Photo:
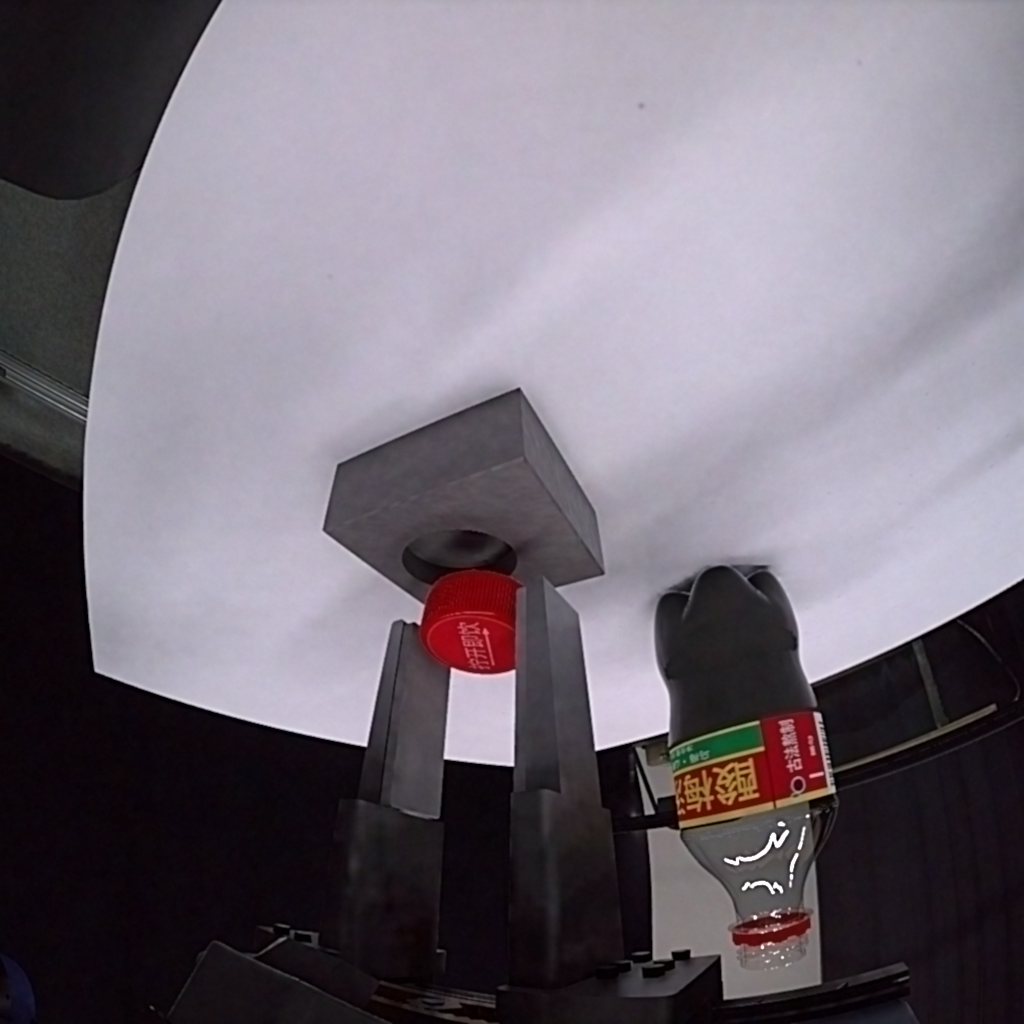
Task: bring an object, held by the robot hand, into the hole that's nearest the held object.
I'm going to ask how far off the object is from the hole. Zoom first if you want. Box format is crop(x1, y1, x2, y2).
crop(310, 450, 630, 770)
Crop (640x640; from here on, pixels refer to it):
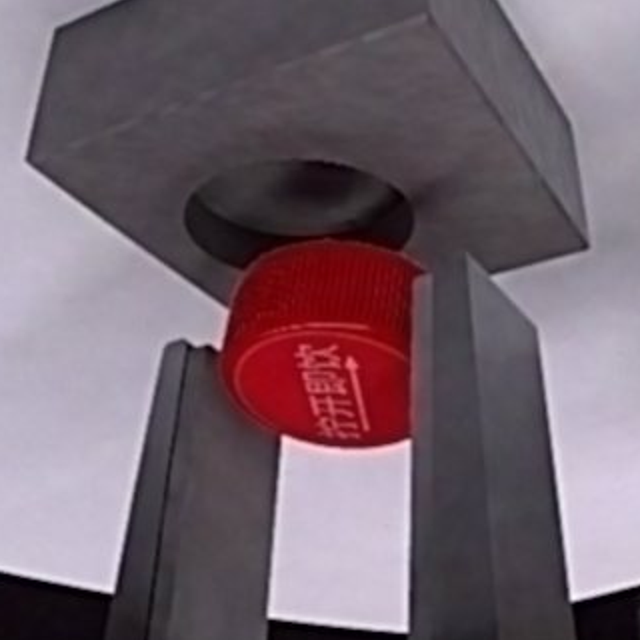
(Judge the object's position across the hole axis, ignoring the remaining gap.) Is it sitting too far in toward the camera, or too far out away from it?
Too far out away from it
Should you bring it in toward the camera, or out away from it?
In toward the camera
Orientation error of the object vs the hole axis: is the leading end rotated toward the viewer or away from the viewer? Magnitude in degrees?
Away, 13°
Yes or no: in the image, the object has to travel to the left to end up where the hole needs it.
Yes
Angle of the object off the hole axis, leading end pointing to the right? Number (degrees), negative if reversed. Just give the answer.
8
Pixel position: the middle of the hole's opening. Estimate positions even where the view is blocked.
[298, 225]
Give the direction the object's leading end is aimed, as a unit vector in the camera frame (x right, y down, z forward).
[0.08, -0.64, 0.76]
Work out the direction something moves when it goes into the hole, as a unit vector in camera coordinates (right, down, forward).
[-0.03, -0.80, 0.60]
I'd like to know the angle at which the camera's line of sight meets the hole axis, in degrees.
59°
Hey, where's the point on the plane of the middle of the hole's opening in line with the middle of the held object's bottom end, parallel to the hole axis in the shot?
[345, 230]
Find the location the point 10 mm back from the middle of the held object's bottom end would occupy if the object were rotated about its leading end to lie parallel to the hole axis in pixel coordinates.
[346, 386]
